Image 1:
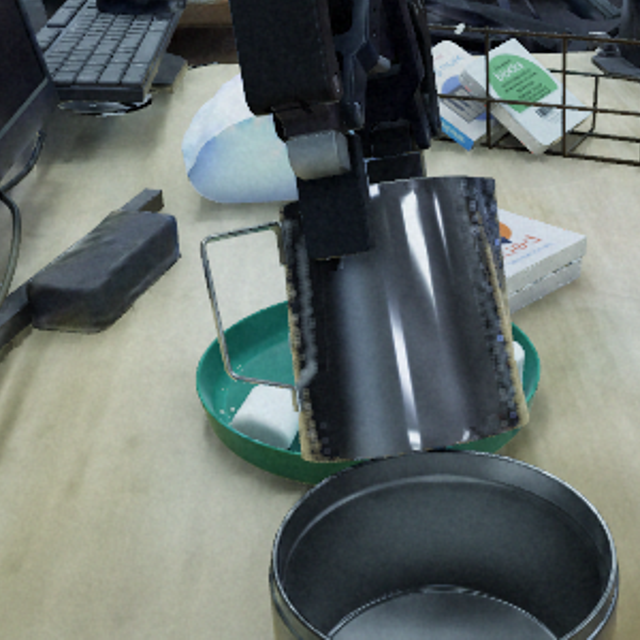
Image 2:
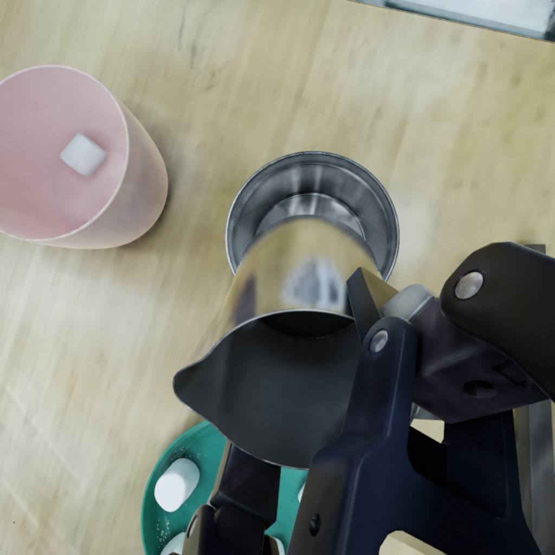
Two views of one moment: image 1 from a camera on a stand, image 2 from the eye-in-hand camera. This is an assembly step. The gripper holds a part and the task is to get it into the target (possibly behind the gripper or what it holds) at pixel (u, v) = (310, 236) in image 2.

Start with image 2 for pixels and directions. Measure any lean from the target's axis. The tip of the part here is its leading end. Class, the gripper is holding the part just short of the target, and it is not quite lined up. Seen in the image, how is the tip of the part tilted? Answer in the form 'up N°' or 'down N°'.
up 28°

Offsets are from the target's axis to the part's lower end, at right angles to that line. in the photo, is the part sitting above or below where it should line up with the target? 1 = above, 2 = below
2

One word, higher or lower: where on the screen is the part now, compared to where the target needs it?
lower

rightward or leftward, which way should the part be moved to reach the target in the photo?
rightward
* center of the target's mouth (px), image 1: (443, 544)
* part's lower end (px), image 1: (415, 438)
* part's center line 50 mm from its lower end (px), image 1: (392, 295)
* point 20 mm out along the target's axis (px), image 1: (442, 494)
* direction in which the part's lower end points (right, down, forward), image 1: [0.16, 0.99, -0.04]
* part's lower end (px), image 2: (306, 283)
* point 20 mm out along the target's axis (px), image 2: (311, 229)
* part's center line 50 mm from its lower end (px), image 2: (306, 335)
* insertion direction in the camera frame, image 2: [0.08, 0.05, 1.00]
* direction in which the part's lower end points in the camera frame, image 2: [0.09, -0.43, 0.90]
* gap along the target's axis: 22.1 mm
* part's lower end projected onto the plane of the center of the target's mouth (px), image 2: (306, 284)
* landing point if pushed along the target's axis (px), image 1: (416, 490)
